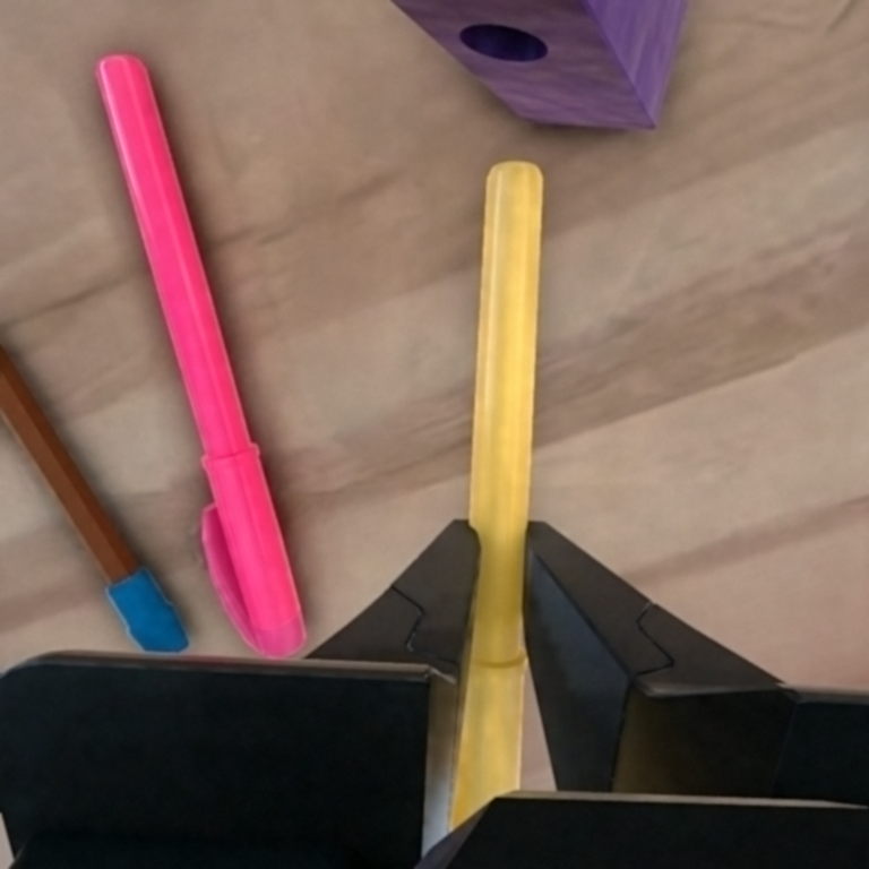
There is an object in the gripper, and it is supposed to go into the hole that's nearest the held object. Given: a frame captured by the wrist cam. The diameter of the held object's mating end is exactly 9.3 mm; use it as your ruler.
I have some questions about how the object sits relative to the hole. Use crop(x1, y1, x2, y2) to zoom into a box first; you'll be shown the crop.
crop(270, 0, 750, 480)
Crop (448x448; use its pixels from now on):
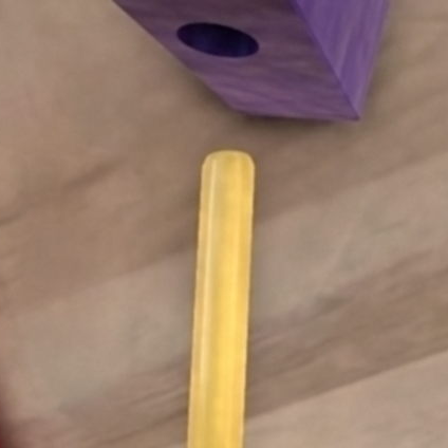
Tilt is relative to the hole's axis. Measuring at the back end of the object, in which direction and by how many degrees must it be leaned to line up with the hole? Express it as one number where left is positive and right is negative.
+9°
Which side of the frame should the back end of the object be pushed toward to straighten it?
Left
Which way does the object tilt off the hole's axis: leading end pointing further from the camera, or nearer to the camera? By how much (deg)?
Further, 9°
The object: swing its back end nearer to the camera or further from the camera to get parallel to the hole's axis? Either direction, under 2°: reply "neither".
Further
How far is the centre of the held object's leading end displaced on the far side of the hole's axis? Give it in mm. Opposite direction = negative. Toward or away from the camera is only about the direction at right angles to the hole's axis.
3.5
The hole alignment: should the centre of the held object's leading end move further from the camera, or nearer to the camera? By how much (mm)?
Nearer, 3.5 mm
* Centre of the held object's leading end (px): (228, 158)
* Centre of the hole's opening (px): (217, 41)
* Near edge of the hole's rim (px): (219, 24)
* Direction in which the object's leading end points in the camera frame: [0.04, -1.00, -0.09]
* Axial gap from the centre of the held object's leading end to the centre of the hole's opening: 16.5 mm
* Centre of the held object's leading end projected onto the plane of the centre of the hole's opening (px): (249, 55)
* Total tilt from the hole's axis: 13°
